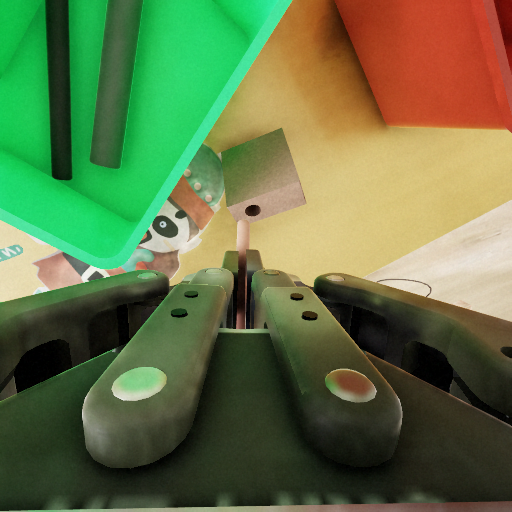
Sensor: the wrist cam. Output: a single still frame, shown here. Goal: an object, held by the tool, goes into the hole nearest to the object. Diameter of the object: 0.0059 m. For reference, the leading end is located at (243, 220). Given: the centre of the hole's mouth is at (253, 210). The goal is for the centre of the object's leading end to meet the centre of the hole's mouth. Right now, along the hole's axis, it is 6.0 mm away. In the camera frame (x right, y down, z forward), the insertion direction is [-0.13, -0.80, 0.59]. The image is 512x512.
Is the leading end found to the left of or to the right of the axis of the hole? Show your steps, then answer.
Leading end at (243, 220), hole at (253, 210)
Gap along the axis ≈ 6.0 mm
Pushed straight in, it lands at (242, 212)
Its miss has a component of 10.5 px to the left
Scale that way ≈ 2.05 px/mm
Offset = 10.5 / 2.05 = 5.1 mm
So: left
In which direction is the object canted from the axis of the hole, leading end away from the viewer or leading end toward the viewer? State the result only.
toward
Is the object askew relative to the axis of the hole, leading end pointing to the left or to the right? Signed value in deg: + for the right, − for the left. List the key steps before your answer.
Leading end at (243, 220)
30 mm back along its center line: (241, 280)
If it were straight, that would be at (251, 273)
The difference has a component of 11.3 px to the left
At about 2.36 px/mm, that's 11.3 / 2.36 = 4.8 mm
Its back end leans asin(4.8 / 30) = 9° that way, so its leading end points to the right
So: 9
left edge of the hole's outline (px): (244, 212)
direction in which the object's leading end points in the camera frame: [0.01, -0.91, 0.41]
